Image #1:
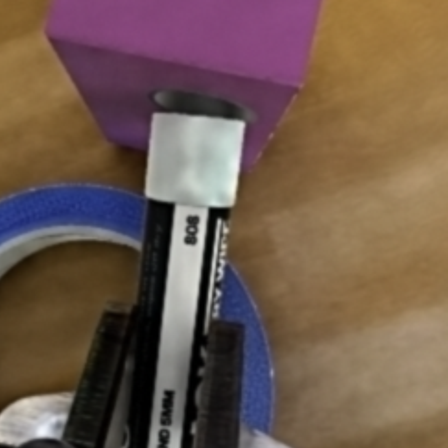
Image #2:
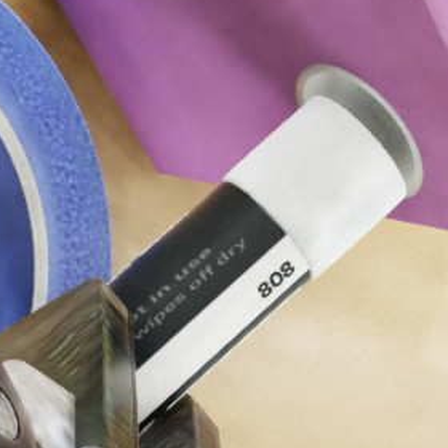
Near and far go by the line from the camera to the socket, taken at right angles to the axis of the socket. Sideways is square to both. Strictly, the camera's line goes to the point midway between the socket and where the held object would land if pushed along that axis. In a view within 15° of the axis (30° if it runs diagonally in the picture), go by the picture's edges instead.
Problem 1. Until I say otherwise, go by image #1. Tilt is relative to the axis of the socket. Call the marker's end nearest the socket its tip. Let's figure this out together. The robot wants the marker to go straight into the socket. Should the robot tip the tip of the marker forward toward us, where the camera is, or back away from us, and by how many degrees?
Back away from us, 12 degrees.
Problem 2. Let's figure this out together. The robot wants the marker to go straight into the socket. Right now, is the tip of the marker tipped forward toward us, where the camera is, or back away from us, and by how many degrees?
Forward toward us, 12 degrees.
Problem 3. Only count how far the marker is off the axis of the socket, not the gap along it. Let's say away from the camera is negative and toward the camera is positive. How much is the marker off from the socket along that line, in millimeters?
+3.3 mm
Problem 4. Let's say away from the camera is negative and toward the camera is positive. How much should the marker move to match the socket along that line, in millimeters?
-3.3 mm
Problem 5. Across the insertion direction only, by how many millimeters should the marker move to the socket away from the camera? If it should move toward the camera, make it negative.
+3.3 mm
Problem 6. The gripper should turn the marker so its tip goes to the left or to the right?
So the tip goes to the right.
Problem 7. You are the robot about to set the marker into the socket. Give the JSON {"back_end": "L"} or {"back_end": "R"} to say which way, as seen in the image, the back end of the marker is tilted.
{"back_end": "R"}
